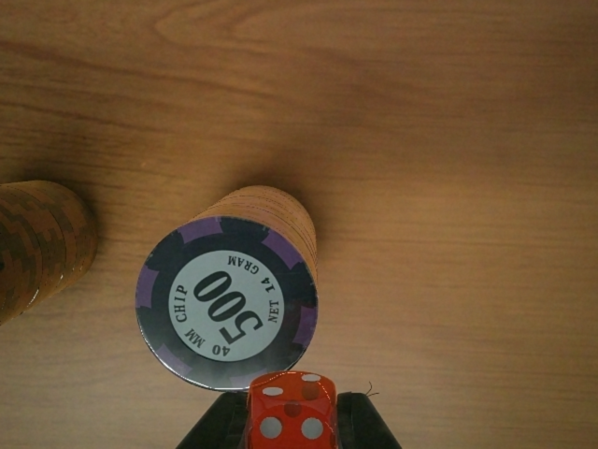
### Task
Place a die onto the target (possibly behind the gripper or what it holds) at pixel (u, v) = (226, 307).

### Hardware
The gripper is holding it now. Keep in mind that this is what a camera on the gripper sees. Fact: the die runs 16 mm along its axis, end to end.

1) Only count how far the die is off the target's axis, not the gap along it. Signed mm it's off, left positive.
-18.2 mm
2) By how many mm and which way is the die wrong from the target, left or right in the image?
18.2 mm right
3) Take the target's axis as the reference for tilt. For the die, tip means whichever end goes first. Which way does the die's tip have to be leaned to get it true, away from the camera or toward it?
Toward
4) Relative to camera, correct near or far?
Near
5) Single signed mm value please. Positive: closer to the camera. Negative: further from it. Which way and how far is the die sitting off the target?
-13.2
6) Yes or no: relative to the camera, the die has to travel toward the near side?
Yes
